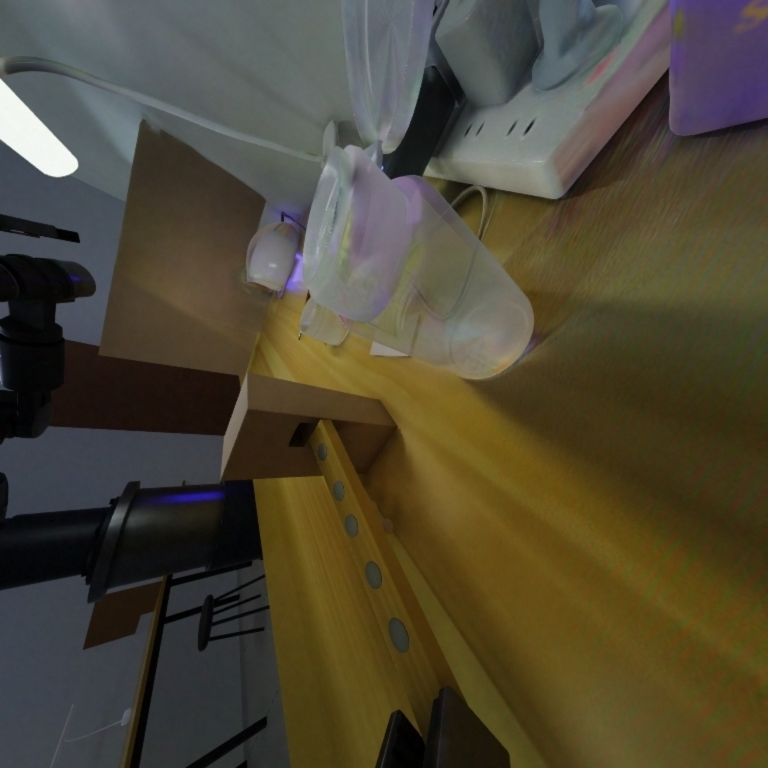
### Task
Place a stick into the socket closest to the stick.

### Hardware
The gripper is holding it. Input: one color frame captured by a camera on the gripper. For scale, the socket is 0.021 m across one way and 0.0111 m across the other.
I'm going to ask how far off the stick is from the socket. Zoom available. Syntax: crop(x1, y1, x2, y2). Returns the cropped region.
crop(260, 390, 410, 540)
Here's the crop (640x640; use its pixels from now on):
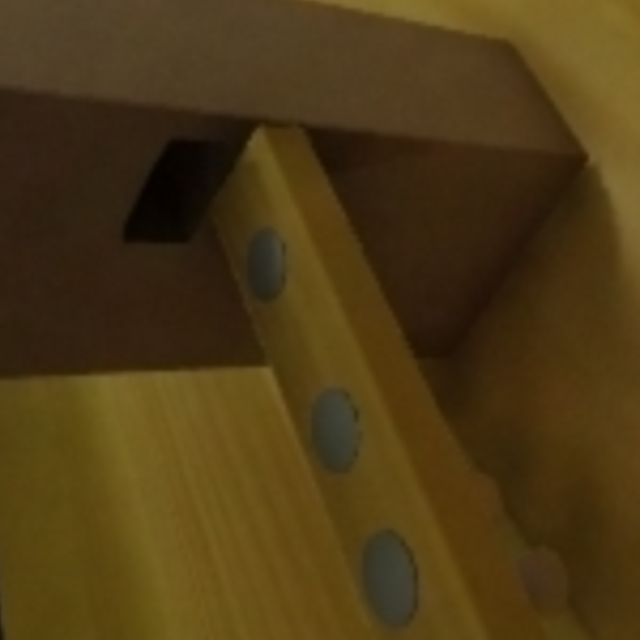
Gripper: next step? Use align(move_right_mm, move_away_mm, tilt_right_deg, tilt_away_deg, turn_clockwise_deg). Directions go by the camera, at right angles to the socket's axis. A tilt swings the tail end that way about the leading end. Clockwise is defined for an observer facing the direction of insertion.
align(-11.4, 3.7, -4, -8, -1)
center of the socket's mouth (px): (178, 193)
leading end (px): (255, 166)
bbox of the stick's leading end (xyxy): [206, 123, 304, 207]
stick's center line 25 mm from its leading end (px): (315, 306)
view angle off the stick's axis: 55 deg
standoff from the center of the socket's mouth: 3.0 mm
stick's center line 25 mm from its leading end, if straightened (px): (298, 299)
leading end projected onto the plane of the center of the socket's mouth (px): (250, 152)
